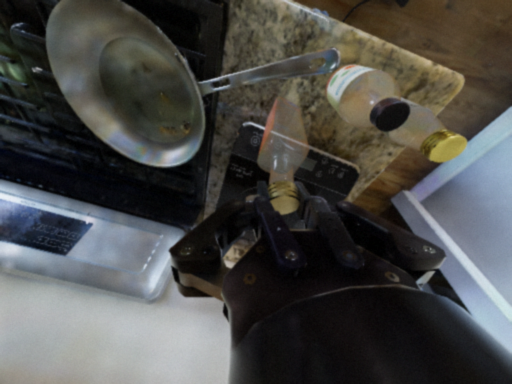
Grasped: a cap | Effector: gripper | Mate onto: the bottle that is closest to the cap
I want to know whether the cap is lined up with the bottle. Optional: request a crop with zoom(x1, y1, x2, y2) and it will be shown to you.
zoom(230, 140, 330, 240)
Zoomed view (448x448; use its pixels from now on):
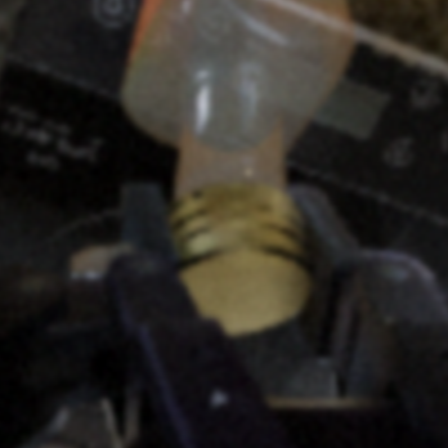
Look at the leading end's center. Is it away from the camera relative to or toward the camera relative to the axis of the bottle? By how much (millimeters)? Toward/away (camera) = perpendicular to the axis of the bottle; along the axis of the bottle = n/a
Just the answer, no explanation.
Toward, 2 mm
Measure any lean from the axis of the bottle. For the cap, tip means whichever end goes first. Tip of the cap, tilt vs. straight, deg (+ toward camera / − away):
12°
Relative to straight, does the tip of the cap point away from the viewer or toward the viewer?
toward
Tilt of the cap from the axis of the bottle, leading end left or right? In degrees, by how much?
Left, 8°
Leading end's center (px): [227, 230]
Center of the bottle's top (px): [229, 217]
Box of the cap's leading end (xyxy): [153, 181, 301, 272]
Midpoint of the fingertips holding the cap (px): [215, 225]
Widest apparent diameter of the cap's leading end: 149 px
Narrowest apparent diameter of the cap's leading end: 90 px
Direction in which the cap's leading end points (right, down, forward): [-0.03, -0.78, 0.62]
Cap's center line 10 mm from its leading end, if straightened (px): [226, 262]
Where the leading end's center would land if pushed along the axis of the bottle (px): [227, 211]
